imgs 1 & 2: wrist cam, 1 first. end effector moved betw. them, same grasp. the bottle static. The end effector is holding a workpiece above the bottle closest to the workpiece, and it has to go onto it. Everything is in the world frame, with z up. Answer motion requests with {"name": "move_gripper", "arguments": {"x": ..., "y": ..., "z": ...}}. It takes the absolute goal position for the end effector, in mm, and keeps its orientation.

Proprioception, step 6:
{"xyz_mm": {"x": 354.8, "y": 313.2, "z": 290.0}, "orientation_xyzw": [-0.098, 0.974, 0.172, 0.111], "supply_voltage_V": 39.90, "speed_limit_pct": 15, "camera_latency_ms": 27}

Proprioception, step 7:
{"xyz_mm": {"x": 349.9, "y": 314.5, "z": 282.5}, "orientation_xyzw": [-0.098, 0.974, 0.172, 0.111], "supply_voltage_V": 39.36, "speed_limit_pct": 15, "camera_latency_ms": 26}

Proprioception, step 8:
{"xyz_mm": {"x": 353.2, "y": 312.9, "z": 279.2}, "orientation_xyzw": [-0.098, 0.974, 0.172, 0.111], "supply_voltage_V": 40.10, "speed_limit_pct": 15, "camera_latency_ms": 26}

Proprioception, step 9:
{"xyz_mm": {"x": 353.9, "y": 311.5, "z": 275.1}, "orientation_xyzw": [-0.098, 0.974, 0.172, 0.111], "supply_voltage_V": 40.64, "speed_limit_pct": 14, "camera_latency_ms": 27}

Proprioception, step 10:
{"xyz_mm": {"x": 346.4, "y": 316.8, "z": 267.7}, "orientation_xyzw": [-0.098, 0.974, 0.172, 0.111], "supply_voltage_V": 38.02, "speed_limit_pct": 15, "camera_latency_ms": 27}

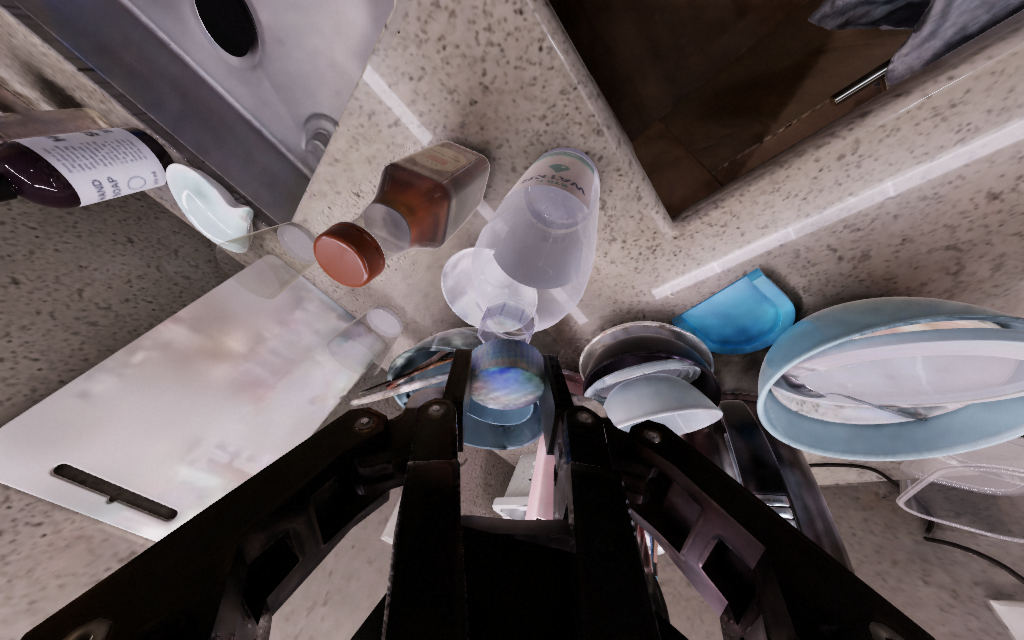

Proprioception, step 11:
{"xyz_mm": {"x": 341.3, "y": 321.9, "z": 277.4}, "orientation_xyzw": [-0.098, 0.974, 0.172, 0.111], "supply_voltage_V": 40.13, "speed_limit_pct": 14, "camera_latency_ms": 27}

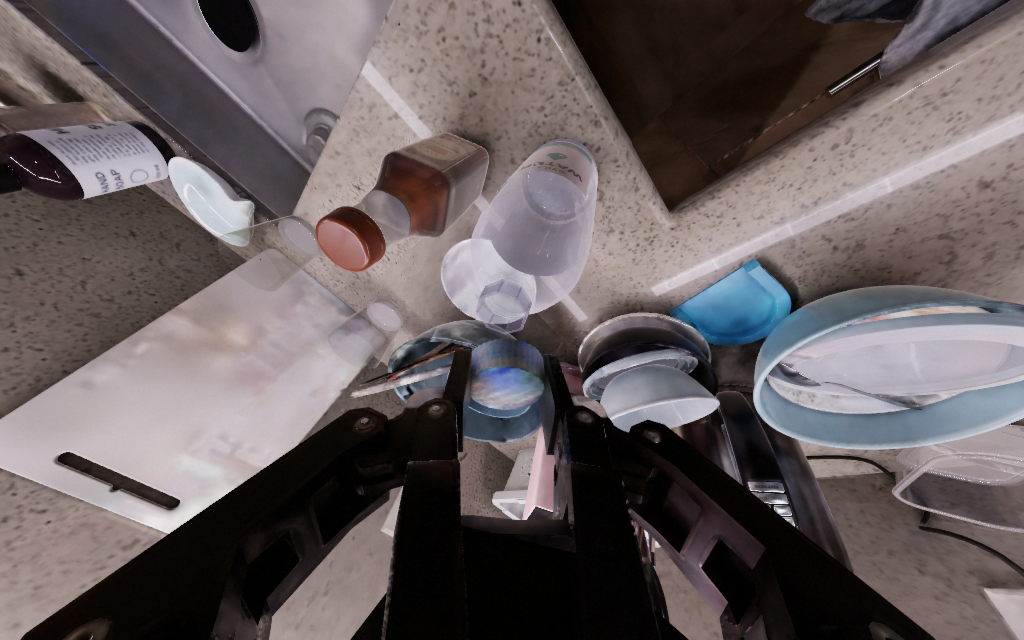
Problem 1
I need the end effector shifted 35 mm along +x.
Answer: {"name": "move_gripper", "arguments": {"x": 376.3, "y": 321.9, "z": 277.4}}
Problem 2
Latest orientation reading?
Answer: [-0.098, 0.974, 0.172, 0.111]
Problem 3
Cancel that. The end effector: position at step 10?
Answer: {"x": 346.4, "y": 316.8, "z": 267.7}
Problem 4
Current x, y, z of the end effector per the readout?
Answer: {"x": 341.3, "y": 321.9, "z": 277.4}
